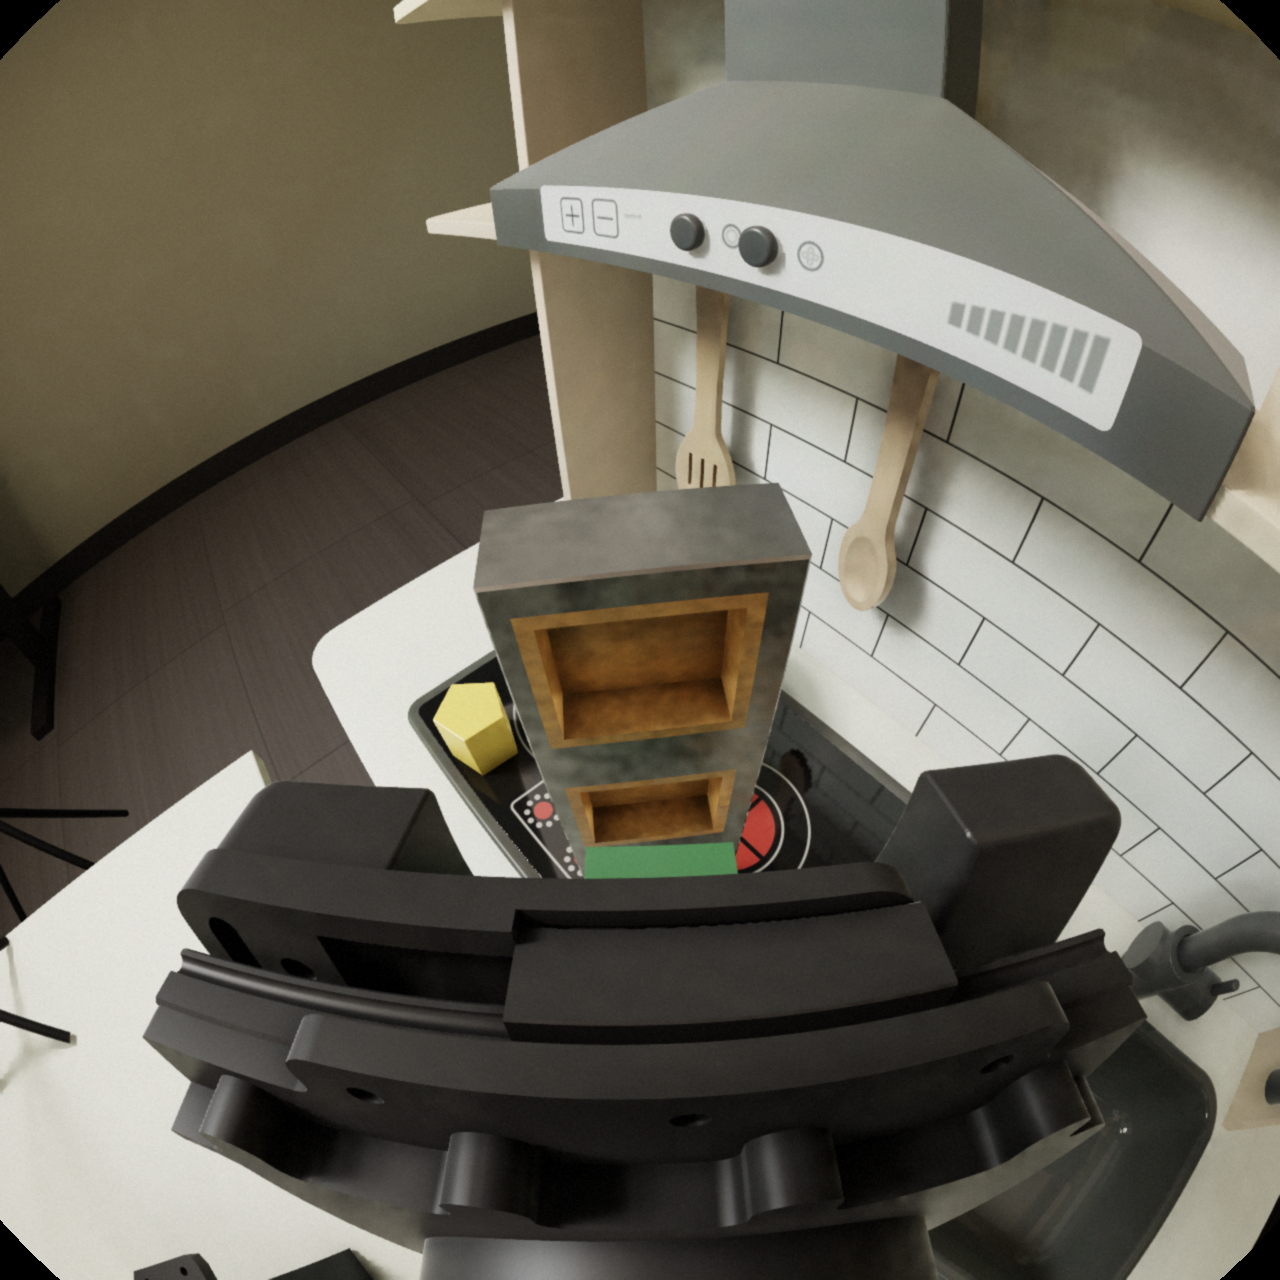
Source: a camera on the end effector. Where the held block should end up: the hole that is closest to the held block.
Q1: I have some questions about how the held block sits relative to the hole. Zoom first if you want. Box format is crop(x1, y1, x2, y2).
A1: crop(500, 700, 810, 1010)
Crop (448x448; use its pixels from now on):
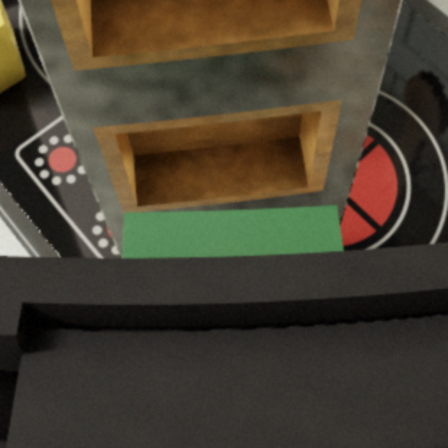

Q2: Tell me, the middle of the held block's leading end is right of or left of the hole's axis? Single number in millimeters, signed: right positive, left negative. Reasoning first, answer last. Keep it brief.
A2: Leading end at (230, 262), hole at (221, 164)
Gap along the axis ≈ 22.9 mm
Pushed straight in, it lands at (217, 157)
Its miss has a component of 2.5 px left
Scale that way ≈ 4.83 px/mm
Offset = 2.5 / 4.83 = 0.5 mm
Final answer: -0.5

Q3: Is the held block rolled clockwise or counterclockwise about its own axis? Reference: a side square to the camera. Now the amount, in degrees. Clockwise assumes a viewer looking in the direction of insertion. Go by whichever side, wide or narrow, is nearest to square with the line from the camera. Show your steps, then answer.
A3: Across its leading end, its midline runs from (132, 264) to (328, 258)
Square to the camera, that would run from (133, 265) to (328, 256)
So it's rolled about 1° clockwise
Final answer: 1 deg clockwise

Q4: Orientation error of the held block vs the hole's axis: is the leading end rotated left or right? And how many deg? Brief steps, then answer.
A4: Leading end at (230, 262)
10 mm back along its center line: (232, 307)
If it were straight, that would be at (236, 311)
The difference has a component of 3.5 px left
At about 5.33 px/mm, that's 3.5 / 5.33 = 0.7 mm
Its rear end leans asin(0.7 / 10) = 4° that way, so its leading end points right
Final answer: 4 deg right

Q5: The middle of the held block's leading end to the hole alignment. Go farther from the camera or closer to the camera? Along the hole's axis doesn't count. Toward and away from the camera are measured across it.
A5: Farther

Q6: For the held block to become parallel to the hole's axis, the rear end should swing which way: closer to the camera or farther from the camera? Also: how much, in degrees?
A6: 14 deg farther

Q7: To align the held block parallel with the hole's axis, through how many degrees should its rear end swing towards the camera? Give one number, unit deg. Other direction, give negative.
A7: -14

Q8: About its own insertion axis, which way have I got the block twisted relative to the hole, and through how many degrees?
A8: Clockwise, through 2 degrees.

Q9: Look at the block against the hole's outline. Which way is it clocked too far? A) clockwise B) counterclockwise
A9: A

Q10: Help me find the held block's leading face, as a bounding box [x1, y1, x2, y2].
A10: [124, 204, 337, 308]

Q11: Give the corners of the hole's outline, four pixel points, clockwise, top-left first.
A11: (114, 134), (321, 110), (308, 187), (136, 206)

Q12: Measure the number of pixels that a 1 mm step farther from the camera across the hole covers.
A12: 1.9

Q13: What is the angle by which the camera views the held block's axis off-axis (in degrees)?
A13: 59

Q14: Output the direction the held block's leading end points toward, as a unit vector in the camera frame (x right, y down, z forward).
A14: [-0.02, -0.59, 0.81]
